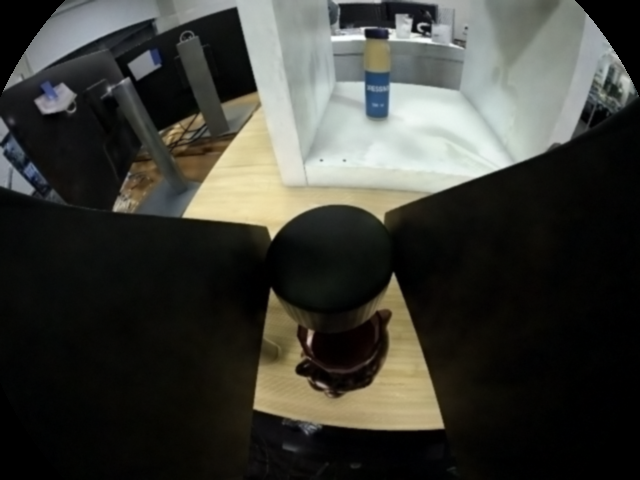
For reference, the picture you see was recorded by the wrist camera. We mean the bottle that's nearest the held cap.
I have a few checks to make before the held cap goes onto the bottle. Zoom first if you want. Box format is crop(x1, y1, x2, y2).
crop(230, 180, 430, 380)
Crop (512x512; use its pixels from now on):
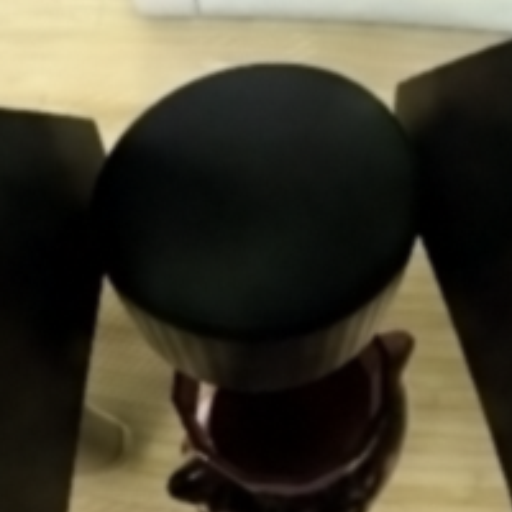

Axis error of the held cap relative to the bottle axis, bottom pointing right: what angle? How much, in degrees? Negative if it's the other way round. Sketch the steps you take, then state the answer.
Bottom at (261,254)
20 mm back along its center line: (250,174)
If it were straight, that would be at (249,171)
The difference has a component of 1.3 px right
At about 9.25 px/mm, that's 1.3 / 9.25 = 0.1 mm
Its tail end leans asin(0.1 / 20) = 0° that way
So: 0

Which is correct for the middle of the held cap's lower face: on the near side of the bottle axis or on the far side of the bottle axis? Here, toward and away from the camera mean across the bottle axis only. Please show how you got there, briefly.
Bottom at (261,254), bottle at (280,377)
Gap along the axis ≈ 17.5 mm
Pushed straight on, it lands at (268,302)
Its miss has a component of 75.9 px to the far side
Scale that way ≈ 5.98 px/mm
Offset = 75.9 / 5.98 = 12.7 mm
So: far side
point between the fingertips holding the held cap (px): (239,131)
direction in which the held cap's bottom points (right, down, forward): [0.10, 0.57, 0.81]
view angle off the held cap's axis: 26 degrees
